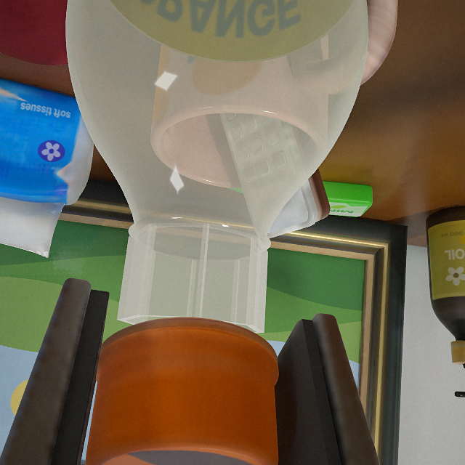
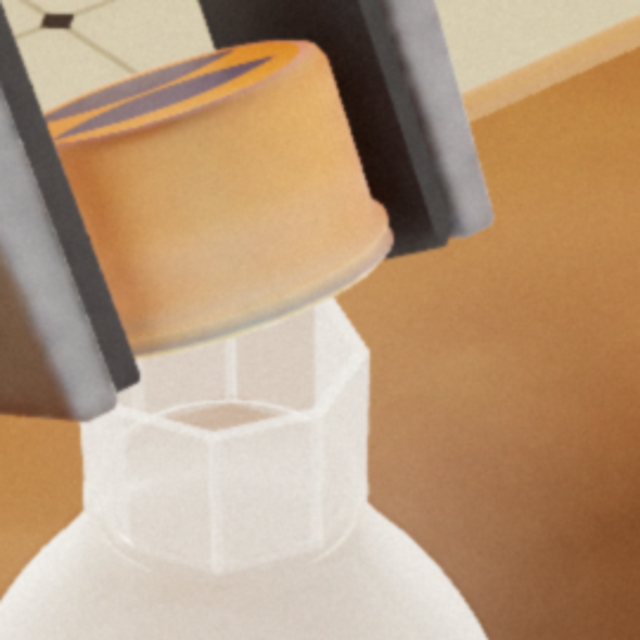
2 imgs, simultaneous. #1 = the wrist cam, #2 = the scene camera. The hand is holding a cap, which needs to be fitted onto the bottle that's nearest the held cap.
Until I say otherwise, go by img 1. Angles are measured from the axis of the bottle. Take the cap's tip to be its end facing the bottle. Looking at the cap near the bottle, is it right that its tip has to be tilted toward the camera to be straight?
Yes
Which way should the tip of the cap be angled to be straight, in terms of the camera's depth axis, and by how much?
Toward the camera, 24.4°
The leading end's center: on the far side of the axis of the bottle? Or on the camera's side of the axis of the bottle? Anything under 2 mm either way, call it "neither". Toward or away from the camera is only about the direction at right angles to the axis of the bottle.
neither
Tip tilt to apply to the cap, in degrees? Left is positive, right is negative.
-2.5°
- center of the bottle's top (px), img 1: [191, 326]
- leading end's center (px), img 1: [188, 362]
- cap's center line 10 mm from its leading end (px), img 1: [185, 415]
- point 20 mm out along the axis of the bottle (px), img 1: [181, 438]
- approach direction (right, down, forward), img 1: [0.07, -0.95, 0.31]
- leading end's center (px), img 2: [222, 293]
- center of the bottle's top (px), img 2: [220, 348]
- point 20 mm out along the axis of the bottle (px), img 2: [213, 170]
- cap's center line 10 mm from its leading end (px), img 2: [190, 193]
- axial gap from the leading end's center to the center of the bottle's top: 7 mm
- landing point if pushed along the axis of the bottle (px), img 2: [224, 350]
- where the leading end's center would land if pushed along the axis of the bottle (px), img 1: [191, 327]
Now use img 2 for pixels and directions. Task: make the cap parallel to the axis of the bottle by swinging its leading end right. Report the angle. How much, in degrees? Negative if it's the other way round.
-14.9
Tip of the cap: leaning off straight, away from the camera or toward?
Toward
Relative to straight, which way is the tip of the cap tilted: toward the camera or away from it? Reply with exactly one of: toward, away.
toward
